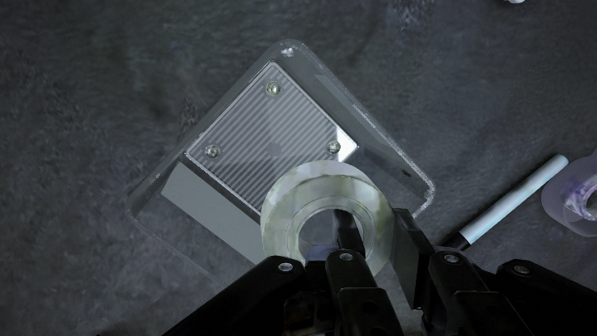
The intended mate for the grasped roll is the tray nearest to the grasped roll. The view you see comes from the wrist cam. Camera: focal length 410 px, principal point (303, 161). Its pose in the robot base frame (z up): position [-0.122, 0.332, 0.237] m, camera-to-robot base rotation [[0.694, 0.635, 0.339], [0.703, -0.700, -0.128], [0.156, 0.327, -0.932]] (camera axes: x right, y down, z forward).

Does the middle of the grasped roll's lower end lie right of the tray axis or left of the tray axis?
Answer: right
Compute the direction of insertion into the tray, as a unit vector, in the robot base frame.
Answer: [0.00, 0.00, -1.00]
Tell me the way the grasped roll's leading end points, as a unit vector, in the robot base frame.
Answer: [0.02, -0.01, -1.00]
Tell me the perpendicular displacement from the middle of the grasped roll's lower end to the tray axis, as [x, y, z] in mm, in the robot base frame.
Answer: [-15.8, -4.6, 0.0]
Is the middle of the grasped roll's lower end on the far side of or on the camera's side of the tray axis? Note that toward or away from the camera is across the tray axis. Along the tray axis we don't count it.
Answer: far side
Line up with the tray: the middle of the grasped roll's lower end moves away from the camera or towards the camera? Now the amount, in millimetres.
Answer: 12 mm towards
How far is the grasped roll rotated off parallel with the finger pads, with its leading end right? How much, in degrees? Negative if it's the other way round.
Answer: -8
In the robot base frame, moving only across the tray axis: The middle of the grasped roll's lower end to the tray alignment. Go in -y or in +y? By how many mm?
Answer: 5 mm -y
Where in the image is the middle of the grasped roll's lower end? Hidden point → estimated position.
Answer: (322, 217)
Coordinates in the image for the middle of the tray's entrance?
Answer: (288, 201)
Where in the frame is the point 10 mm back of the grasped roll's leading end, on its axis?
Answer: (327, 228)
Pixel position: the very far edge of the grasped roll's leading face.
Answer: (340, 267)
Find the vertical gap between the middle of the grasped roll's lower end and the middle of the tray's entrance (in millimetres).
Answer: 2
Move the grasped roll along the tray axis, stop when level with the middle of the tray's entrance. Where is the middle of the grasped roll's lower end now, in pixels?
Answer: (321, 215)
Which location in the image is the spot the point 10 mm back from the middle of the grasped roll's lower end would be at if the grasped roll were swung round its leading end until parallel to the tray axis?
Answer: (327, 228)
